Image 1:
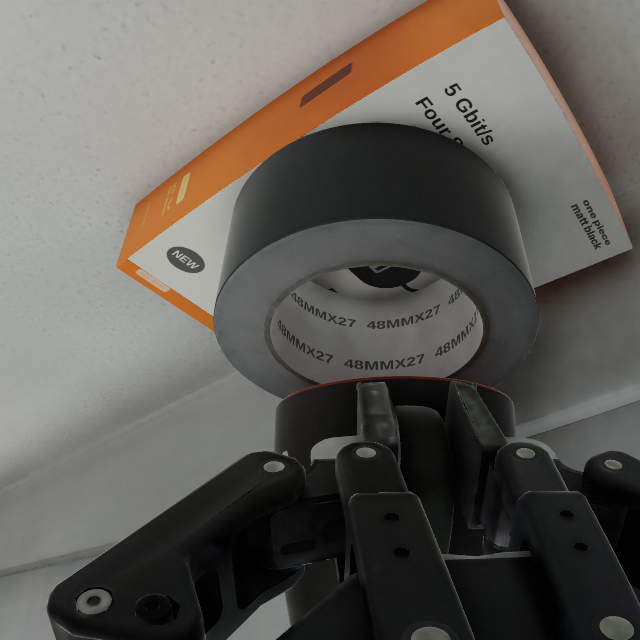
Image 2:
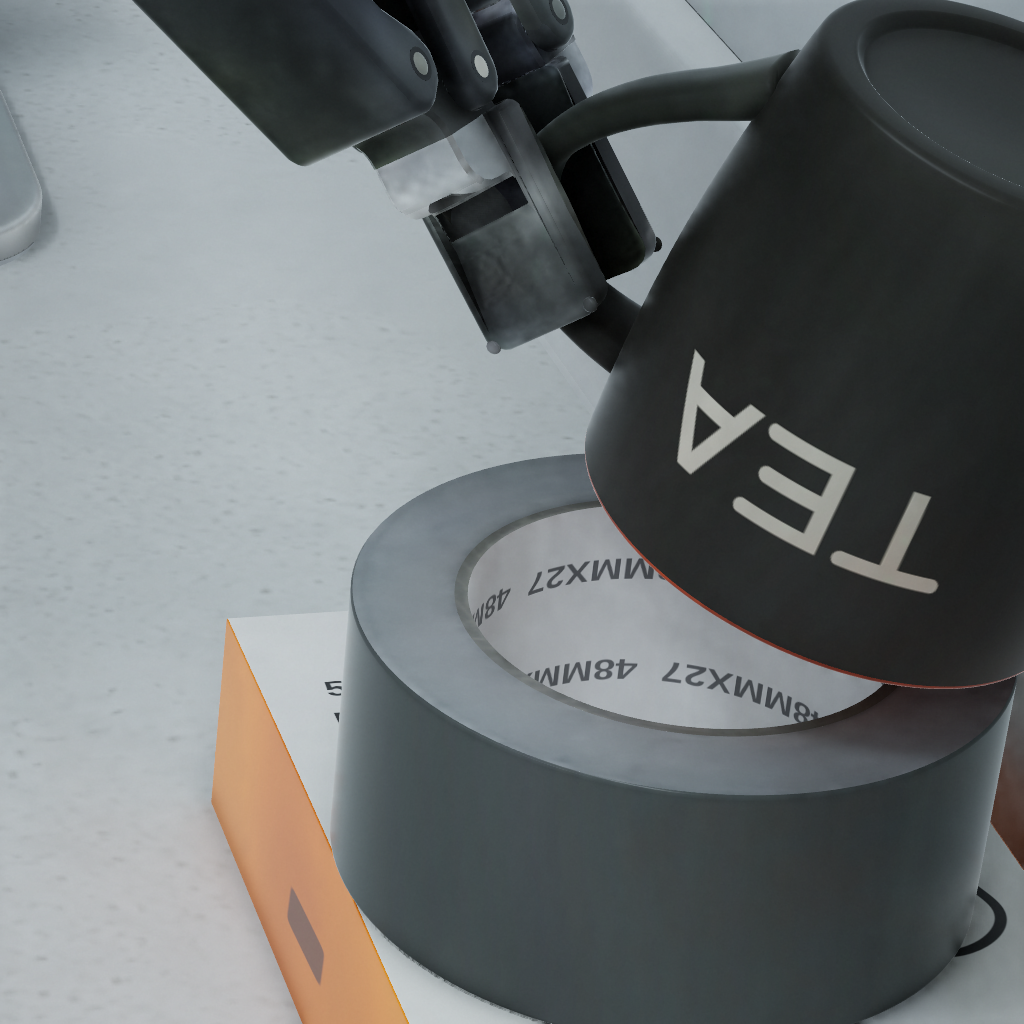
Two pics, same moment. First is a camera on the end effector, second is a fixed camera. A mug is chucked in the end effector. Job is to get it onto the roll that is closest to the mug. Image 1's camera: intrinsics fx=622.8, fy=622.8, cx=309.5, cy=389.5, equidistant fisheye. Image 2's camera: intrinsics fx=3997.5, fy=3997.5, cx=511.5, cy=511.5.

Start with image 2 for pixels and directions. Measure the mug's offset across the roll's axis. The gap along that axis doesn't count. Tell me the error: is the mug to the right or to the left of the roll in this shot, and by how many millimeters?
To the right, 21 millimeters
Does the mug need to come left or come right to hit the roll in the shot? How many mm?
Left, 21 mm
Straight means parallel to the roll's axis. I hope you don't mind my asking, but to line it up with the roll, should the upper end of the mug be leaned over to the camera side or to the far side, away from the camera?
Far side
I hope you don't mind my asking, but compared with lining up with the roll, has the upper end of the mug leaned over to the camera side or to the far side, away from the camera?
Camera side
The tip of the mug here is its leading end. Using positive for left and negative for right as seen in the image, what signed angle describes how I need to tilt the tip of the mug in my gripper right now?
-14°
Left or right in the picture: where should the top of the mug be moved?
Left
